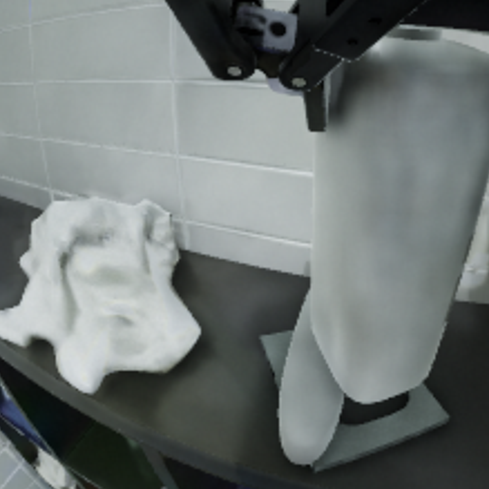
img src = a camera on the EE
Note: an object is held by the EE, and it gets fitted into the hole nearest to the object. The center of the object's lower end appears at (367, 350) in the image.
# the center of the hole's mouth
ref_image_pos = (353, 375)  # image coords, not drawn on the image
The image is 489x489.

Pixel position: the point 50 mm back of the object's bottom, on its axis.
(375, 294)
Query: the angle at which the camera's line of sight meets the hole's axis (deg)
41 deg
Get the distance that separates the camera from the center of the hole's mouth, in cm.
29.1 cm
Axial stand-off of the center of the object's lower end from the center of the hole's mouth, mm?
Can't tell exactly from this far: roughly 27 to 57 mm. A closer look would settle it.
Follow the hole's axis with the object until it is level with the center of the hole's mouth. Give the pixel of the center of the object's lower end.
(361, 385)
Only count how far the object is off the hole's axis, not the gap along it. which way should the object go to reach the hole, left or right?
left
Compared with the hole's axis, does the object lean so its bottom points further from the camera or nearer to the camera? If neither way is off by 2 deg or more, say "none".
Further
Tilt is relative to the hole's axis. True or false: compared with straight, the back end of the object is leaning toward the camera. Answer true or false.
true
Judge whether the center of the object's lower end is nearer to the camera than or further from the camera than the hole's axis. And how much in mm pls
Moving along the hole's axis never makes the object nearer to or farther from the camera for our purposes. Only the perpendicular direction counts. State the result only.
Nearer, 8.3 mm
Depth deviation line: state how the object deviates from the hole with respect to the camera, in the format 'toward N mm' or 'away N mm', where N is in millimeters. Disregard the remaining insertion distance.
toward 8.3 mm
